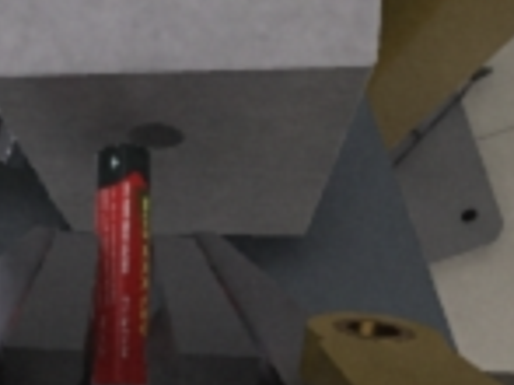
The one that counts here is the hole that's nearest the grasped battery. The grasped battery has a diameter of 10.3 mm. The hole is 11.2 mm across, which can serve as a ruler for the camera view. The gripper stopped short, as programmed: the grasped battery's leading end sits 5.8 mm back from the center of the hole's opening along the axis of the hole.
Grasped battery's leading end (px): (123, 147)
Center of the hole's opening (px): (155, 136)
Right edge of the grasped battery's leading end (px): (151, 147)
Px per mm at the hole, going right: 5.1
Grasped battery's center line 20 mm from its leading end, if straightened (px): (115, 254)
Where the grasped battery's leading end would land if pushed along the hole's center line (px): (125, 116)

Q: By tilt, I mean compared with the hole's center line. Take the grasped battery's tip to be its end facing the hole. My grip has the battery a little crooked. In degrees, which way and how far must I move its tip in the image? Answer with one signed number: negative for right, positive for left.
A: -3°

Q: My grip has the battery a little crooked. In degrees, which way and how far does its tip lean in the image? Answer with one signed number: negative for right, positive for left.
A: 3°

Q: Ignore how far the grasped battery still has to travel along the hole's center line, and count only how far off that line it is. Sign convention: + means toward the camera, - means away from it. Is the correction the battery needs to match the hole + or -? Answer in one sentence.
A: The correction is -.

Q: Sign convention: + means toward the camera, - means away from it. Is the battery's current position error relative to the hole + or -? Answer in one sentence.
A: The error is +.

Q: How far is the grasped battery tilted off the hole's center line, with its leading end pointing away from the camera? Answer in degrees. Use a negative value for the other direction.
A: -3

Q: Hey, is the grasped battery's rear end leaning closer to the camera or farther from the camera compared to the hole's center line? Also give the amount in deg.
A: 3° farther
